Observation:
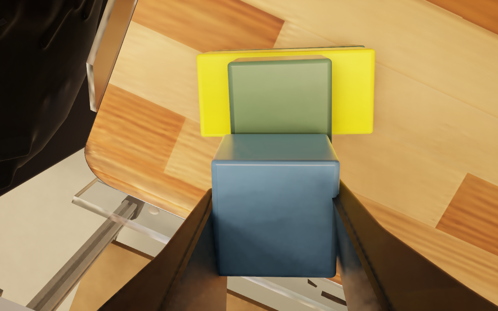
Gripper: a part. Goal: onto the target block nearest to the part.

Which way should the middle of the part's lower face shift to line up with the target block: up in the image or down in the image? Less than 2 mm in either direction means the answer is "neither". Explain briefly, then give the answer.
Leading end at [275, 182], target block at [280, 112]
Gap along the axis ≈ 2.7 mm
Pushed straight on, it lands at [275, 180]
Its miss has a component of 67.7 px down in the image
Scale that way ≈ 3.38 px/mm
Offset = 67.7 / 3.38 = 20.0 mm
Answer: Up
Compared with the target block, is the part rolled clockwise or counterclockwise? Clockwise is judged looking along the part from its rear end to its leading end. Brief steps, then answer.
Across its leading end, its midline runs from [224, 182] to [326, 183]
Matched to the target block, that would run from [224, 183] to [326, 181]
So it's rolled about 2° clockwise
Answer: Clockwise
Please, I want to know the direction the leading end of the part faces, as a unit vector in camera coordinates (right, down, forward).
[0.05, -0.26, 0.96]
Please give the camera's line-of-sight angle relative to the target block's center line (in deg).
9°
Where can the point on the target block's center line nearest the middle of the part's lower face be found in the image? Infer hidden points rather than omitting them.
[280, 114]
